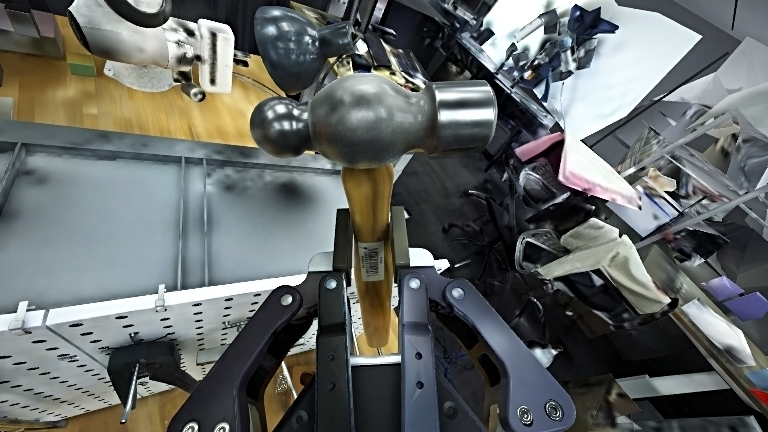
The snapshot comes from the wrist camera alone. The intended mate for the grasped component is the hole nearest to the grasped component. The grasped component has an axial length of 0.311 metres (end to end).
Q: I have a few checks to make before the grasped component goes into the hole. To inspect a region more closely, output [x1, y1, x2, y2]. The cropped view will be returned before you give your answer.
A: [250, 212, 470, 432]
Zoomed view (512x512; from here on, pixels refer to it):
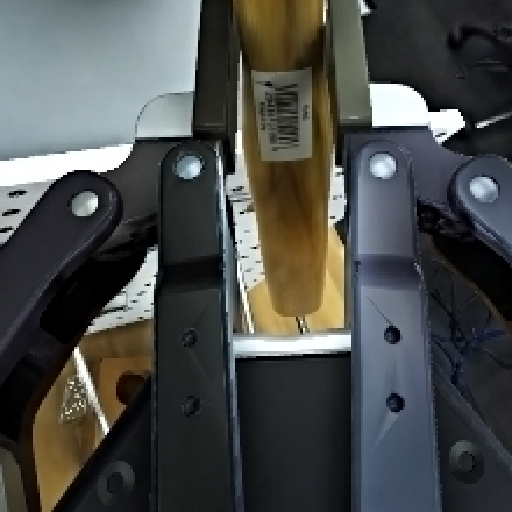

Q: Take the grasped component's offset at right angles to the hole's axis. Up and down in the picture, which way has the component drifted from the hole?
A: Down

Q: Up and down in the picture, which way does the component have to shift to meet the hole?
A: Up

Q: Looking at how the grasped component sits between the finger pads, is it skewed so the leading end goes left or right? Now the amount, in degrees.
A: 1° right

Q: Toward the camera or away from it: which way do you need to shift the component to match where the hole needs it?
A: Toward

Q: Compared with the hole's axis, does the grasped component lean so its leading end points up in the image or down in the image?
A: down

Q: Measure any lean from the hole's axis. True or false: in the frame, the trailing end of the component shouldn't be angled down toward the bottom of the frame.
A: False

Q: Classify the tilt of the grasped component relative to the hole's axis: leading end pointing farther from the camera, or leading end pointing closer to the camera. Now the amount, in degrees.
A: 23° farther

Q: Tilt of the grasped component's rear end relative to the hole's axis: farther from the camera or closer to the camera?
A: closer

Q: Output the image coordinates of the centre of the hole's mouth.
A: [136, 386]

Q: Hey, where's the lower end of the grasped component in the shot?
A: [296, 295]

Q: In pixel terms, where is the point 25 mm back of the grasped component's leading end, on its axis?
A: [296, 281]

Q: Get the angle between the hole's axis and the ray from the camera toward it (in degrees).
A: 15

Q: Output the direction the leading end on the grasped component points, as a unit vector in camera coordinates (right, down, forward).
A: [0.00, 0.63, 0.78]

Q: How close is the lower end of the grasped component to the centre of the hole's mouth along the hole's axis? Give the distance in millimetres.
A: Hard to tell at this size: probably 281 to 348 mm. A closer look would help.

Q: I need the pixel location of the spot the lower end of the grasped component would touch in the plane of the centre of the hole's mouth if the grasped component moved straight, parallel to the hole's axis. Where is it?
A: [142, 387]
